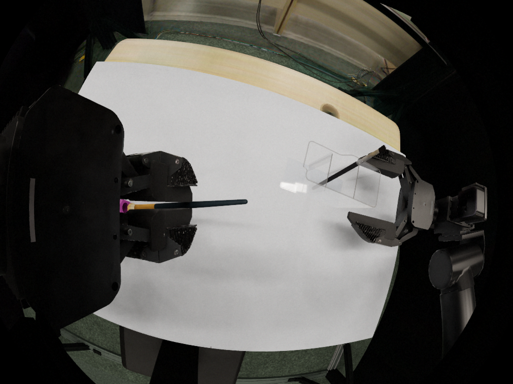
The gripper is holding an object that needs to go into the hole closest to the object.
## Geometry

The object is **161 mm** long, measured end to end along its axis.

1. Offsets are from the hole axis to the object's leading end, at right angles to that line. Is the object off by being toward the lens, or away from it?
Toward the lens, 4 mm.

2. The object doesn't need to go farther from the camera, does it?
Yes, it does.
